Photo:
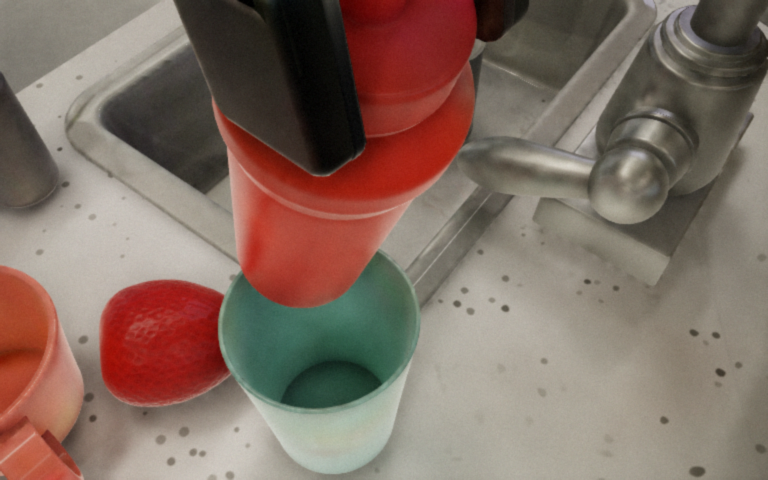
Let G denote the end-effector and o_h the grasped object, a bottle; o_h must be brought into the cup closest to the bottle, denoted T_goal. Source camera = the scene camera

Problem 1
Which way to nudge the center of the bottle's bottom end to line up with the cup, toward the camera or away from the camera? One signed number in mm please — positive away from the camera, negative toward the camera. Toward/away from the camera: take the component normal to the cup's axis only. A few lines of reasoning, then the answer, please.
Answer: Lower end at (301, 247), cup at (319, 315)
Gap along the axis ≈ 5.5 mm
Pushed straight in, it lands at (303, 260)
Its miss has a component of 57.1 px away from the camera
Scale that way ≈ 3.48 px/mm
Offset = 57.1 / 3.48 = 16.4 mm
Answer: -16.4
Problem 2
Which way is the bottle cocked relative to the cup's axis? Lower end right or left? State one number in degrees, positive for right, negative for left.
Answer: -8
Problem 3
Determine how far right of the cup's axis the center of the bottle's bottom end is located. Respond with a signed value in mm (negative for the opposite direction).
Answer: -1.8
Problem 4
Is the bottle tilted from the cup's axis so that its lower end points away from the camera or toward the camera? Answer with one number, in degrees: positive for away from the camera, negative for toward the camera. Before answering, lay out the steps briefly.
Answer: Lower end at (301, 247)
50 mm back along its center line: (326, 154)
If it were straight, that would be at (274, 92)
The difference has a component of 57.5 px toward the camera
At about 3.99 px/mm, that's 57.5 / 3.99 = 14.4 mm
Its top leans asin(14.4 / 50) = 17° that way, so its lower end points away from the camera
Answer: 17
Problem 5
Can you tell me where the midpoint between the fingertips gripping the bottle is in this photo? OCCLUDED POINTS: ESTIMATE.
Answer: (377, 67)
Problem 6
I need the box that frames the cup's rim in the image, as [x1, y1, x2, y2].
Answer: [222, 237, 415, 407]
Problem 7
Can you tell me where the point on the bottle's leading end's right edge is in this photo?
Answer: (362, 240)
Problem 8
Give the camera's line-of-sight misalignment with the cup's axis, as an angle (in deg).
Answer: 29
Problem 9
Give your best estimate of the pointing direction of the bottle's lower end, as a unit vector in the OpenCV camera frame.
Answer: [-0.21, 0.34, 0.92]
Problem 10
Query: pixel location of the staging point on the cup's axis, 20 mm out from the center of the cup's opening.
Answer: (312, 270)
